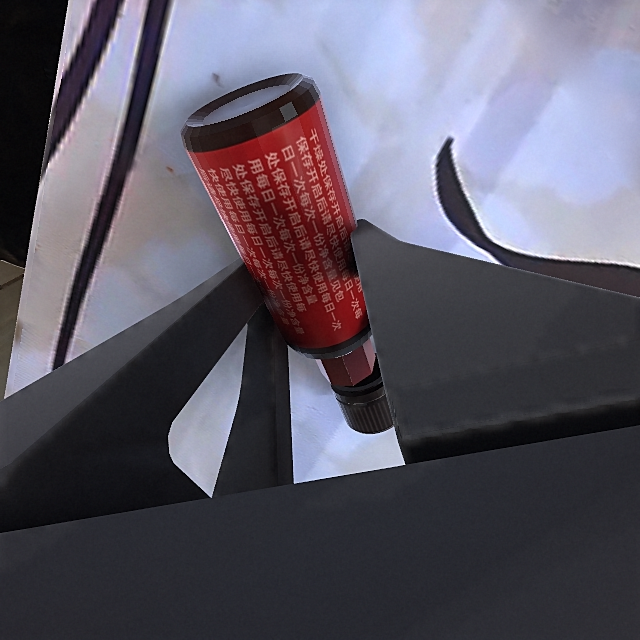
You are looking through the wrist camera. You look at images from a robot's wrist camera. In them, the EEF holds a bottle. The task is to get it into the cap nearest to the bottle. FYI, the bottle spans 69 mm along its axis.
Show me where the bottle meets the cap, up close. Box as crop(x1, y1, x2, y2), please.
crop(160, 210, 450, 500)
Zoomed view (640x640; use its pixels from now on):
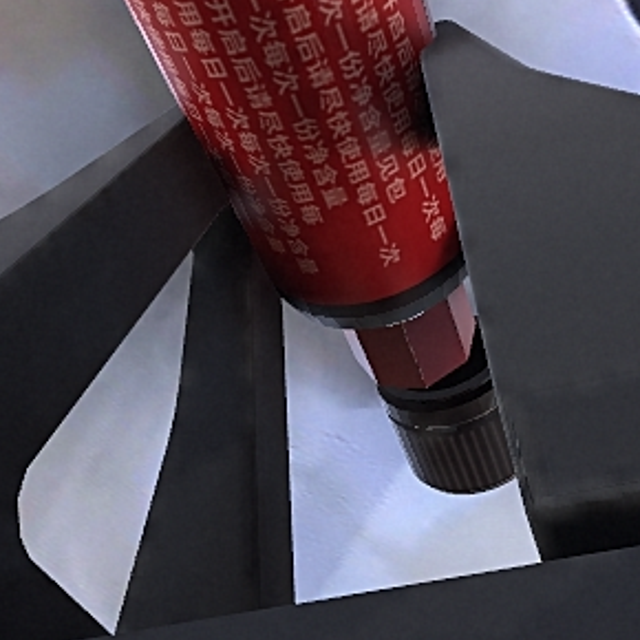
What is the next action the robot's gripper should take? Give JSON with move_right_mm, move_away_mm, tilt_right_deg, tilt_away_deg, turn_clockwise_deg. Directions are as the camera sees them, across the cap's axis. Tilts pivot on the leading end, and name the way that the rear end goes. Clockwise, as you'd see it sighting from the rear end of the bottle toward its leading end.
{"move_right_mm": 2.7, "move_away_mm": 6.5, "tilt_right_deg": 0, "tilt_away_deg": 14, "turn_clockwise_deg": 0}
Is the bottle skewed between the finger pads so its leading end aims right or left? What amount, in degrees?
0°
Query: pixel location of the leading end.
[415, 341]
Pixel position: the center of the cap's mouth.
[443, 355]
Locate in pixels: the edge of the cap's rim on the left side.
[390, 375]
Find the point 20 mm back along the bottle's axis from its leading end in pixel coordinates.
[369, 222]
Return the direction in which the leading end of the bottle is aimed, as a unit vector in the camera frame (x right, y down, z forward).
[0.30, 0.72, 0.63]
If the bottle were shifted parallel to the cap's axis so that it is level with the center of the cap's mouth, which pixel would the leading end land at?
[434, 389]
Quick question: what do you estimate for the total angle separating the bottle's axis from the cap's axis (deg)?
14
